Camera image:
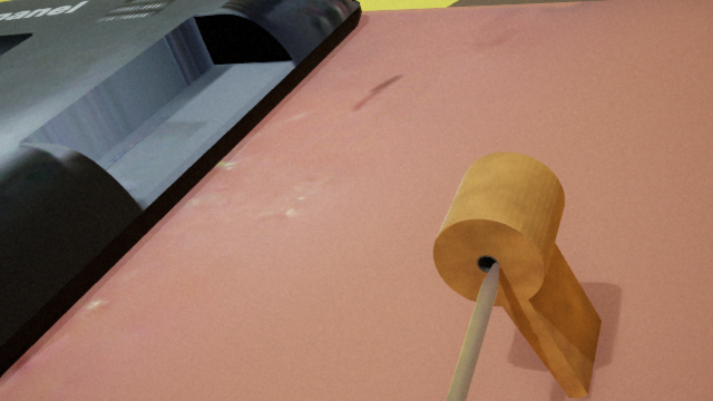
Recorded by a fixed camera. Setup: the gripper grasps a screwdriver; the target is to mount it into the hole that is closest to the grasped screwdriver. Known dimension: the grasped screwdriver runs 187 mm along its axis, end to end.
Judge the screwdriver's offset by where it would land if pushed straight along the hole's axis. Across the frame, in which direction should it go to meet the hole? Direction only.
left

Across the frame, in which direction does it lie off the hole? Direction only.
right

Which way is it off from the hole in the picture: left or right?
Right

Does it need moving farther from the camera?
Yes.

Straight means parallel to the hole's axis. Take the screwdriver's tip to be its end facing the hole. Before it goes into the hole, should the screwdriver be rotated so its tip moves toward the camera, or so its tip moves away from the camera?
It should be rotated so its tip moves away from the camera.

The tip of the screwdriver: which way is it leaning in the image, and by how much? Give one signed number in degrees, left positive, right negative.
2°
